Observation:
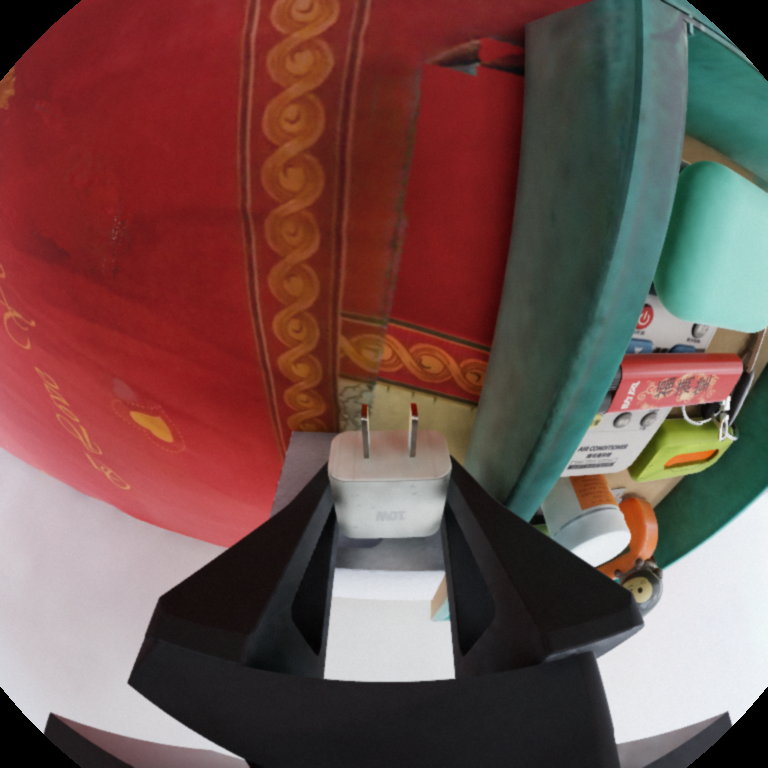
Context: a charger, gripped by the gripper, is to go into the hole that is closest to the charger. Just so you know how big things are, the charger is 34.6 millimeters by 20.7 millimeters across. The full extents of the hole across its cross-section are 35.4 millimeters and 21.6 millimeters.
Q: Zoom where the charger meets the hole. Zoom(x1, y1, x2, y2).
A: zoom(220, 340, 550, 670)
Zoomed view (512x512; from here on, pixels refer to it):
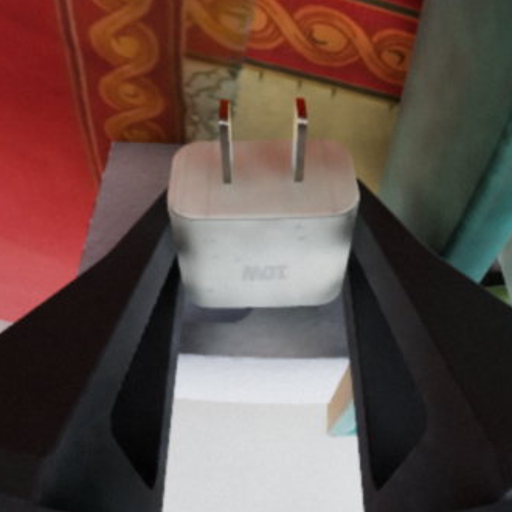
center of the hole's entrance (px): (180, 278)
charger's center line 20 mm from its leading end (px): (262, 212)
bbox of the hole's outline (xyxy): [105, 236, 256, 322]
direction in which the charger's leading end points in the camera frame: [0.01, 0.84, 0.54]
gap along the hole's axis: 5.4 mm
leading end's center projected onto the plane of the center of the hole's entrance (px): (262, 280)

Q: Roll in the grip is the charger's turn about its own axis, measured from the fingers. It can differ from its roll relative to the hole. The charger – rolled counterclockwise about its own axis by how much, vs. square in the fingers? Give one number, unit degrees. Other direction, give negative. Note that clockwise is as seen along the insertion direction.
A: 1.3

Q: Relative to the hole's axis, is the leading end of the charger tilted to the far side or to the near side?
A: near side

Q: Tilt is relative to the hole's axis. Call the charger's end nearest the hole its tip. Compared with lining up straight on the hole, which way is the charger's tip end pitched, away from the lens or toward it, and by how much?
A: Toward the lens, 8.6°

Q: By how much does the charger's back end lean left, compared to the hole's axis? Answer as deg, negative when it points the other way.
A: -2.2

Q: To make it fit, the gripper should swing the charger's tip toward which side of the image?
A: Right

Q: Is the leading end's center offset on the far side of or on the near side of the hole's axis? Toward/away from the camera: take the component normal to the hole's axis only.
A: near side

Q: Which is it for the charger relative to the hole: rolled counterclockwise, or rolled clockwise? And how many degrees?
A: 3.4 degrees counterclockwise

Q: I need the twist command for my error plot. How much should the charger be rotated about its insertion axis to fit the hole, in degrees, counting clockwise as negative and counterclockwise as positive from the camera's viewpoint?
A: -3.4°
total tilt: 8.9 degrees
